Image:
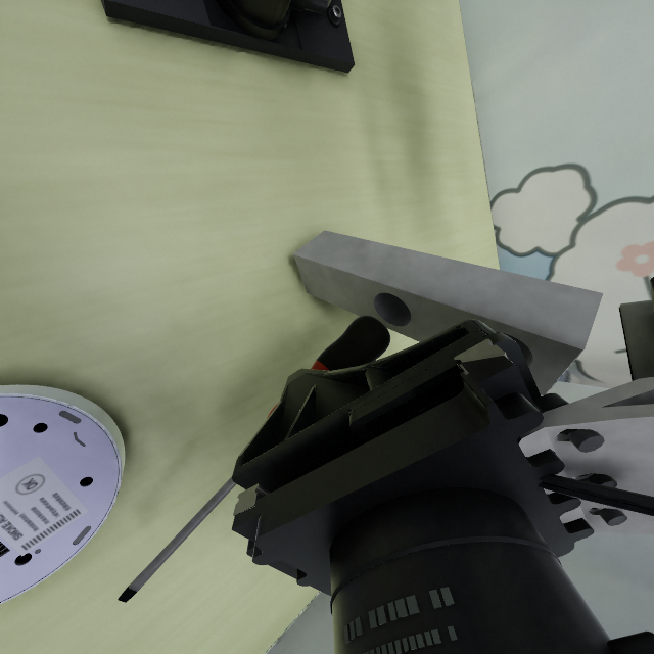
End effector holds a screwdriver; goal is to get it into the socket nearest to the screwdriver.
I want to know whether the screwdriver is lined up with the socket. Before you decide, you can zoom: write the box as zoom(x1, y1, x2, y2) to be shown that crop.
zoom(310, 250, 440, 380)
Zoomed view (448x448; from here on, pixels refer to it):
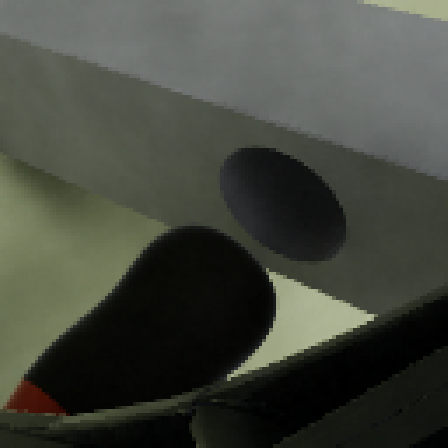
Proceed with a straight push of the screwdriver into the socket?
No. Tilt the screwdriver's back end 11° to the near side, pivoting on its leading end. Then slide it straight in.
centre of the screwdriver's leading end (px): (238, 257)
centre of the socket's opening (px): (280, 206)
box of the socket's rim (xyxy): [219, 146, 347, 262]
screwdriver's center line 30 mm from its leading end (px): (139, 365)
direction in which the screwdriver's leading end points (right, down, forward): [0.69, -0.69, 0.23]
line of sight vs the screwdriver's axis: 69°
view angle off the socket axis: 53°
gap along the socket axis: 16.3 mm
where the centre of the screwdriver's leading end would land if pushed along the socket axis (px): (281, 207)
